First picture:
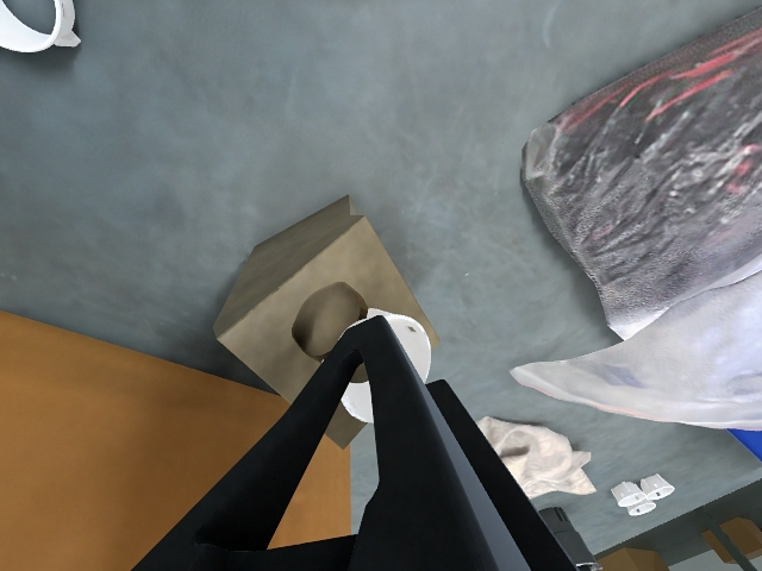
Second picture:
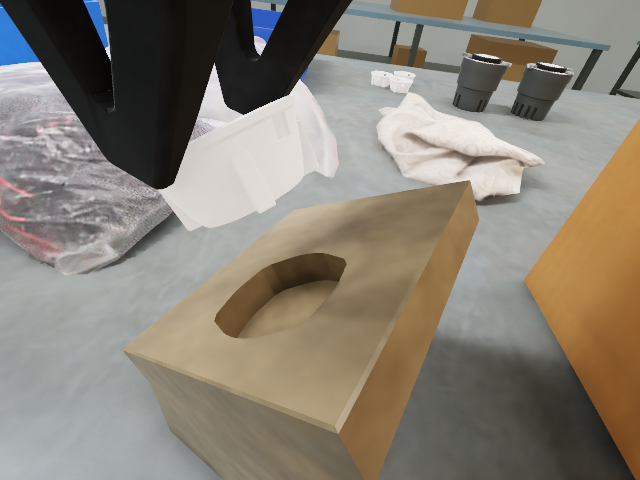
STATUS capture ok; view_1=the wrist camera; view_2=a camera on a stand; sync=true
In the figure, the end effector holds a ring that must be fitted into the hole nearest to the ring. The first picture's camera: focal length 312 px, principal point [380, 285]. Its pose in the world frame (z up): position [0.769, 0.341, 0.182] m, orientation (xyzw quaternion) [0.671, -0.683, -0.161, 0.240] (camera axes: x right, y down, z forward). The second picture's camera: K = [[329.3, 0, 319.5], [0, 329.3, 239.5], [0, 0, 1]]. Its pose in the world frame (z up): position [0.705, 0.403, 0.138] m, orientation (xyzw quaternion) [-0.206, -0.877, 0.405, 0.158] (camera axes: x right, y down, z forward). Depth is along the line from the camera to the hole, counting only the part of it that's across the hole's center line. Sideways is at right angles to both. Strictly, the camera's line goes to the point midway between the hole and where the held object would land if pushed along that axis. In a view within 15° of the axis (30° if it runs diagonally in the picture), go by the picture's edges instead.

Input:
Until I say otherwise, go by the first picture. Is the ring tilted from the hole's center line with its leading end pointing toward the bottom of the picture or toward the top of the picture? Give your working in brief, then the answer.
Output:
Leading end at [364, 353]
10 mm back along its center line: [378, 362]
If it were straight, that would be at [378, 363]
The difference has a component of 1.0 px toward the top of the picture
At about 2.78 px/mm, that's 1.0 / 2.78 = 0.4 mm
Its tail end leans asin(0.4 / 10) = 2° that way, so its leading end points toward the bottom of the picture
=> Down
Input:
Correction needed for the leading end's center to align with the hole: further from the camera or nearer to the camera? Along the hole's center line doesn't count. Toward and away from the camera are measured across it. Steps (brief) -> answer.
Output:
The first picture: leading end at [364, 353], hole at [334, 323]
The second picture: leading end at [254, 198], hole at [280, 289]
Let g be the gap along the axis, d the offset away from the first picture's camera, and s the offset downward in the first picture
s ≈ 2.6 mm
In the first picture it looks 16.5 mm out along the axis: 0.51 g + 0.86 d - 0.02 s = 16.5
In the second picture it looks 22.9 mm out along the axis: 0.9 g + 0.33 d - 0.3 s = 22.9
Solving: g = 24.6 mm, d = 4.7 mm
=> Nearer
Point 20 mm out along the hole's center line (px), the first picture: [354, 338]
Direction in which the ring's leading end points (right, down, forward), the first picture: [-0.55, -0.15, 0.82]
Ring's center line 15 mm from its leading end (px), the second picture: [222, 142]
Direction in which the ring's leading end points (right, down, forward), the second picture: [0.42, 0.83, 0.37]
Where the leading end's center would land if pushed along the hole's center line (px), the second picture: [294, 278]
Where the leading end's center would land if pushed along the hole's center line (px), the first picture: [337, 333]
